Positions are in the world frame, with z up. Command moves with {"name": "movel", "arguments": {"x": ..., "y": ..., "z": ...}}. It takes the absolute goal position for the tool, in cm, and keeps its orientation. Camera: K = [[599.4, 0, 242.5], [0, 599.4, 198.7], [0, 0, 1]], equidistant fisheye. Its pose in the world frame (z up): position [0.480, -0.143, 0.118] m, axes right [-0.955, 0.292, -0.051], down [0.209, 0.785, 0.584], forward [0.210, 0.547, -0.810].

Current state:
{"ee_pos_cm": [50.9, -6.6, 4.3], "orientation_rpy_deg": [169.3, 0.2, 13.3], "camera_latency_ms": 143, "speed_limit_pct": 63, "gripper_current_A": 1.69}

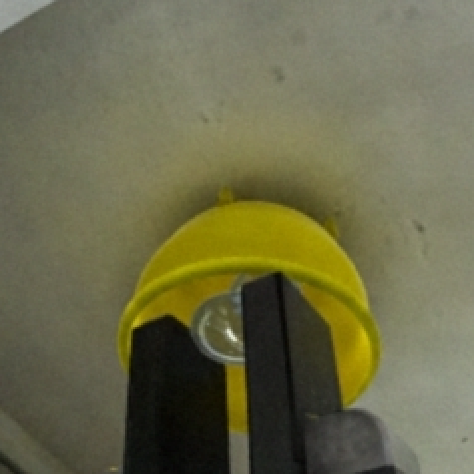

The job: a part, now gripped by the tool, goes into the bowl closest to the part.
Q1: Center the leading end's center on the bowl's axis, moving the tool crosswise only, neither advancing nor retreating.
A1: {"name": "movel", "arguments": {"x": 51.4, "y": -4.7, "z": 4.3}}

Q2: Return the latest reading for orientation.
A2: [169.3, 0.2, 13.3]
